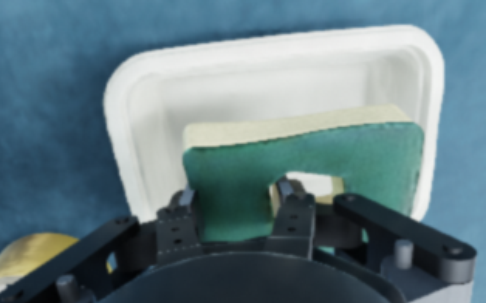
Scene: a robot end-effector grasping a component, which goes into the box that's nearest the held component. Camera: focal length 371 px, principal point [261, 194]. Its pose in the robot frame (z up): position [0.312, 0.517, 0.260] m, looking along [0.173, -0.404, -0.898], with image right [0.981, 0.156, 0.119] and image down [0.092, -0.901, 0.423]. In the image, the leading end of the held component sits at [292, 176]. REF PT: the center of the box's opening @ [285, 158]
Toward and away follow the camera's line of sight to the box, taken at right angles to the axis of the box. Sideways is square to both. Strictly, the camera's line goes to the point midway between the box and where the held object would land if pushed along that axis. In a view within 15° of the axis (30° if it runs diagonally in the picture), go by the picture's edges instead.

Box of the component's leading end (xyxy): [178, 101, 400, 238]
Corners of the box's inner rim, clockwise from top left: [111, 72], [437, 40], [415, 223], [156, 257]
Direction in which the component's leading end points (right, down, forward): [-0.08, -0.54, 0.84]
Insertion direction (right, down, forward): [-0.12, -0.42, 0.90]
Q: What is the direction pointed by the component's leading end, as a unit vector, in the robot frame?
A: [0.01, 0.14, -0.99]
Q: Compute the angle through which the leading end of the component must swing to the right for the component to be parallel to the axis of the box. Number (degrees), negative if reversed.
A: -5
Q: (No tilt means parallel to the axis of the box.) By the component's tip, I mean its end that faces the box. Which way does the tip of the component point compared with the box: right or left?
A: Right
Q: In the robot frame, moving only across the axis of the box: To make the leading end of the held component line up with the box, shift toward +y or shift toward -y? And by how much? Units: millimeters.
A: 5.7 mm +y
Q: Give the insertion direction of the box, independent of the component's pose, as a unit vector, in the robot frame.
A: [0.00, 0.00, -1.00]
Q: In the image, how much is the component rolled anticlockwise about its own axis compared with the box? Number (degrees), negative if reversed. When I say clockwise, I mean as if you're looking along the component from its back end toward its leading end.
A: 0
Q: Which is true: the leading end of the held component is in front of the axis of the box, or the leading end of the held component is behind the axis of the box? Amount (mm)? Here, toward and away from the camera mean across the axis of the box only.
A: 6.2 mm behind
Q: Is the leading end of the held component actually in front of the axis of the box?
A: No
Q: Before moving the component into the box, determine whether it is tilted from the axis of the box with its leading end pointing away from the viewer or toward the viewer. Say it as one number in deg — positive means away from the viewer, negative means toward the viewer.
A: -6
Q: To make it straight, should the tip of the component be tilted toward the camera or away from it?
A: The tip should be tilted 6° away from the camera.
